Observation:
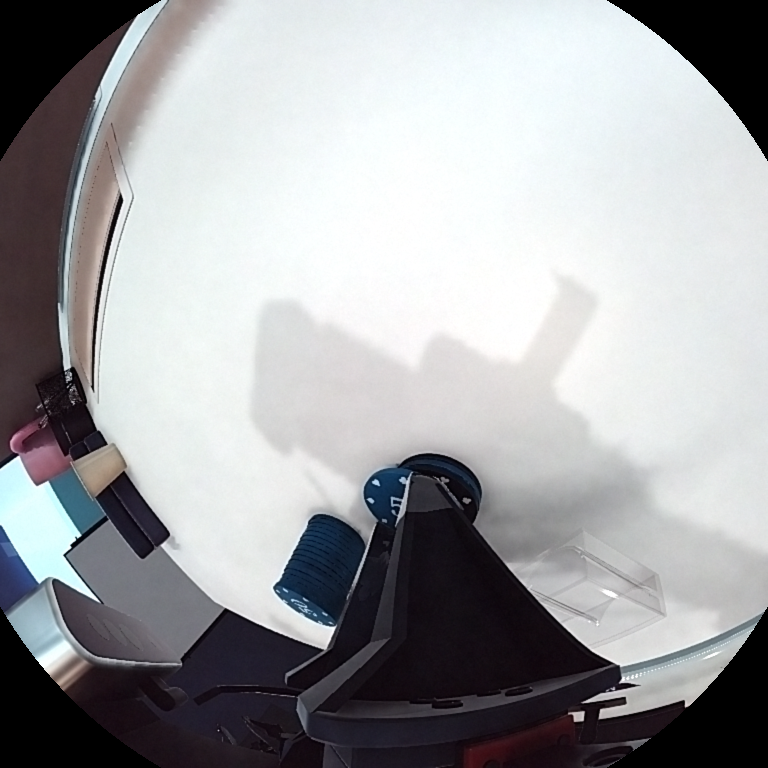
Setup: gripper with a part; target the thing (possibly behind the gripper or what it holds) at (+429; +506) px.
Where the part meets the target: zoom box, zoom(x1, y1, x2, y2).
zoom(290, 360, 530, 600)
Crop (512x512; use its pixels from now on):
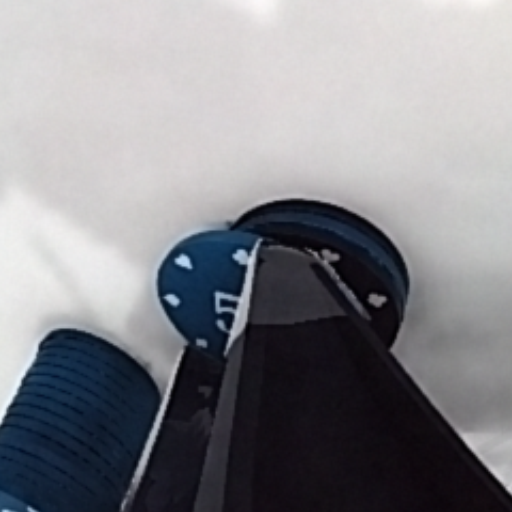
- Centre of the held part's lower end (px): [256, 308]
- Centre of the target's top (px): [297, 312]
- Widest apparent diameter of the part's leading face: 207 px
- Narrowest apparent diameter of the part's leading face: 124 px
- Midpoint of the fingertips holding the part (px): [248, 310]
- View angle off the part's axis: 53.4°
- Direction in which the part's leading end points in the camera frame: [0.43, -0.44, 0.79]
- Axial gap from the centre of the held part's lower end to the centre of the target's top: 3.9 mm
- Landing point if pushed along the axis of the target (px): [263, 294]

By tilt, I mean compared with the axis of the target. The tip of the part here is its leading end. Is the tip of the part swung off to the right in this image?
Yes.

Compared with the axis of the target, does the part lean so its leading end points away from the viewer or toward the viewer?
Toward

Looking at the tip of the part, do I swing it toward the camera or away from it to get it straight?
Away

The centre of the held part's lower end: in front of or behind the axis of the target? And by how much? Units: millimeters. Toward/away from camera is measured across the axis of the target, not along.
In front, 1.0 mm

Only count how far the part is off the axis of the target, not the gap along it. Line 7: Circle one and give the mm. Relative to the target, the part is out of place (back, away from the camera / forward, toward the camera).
Forward, toward the camera, 1.0 mm
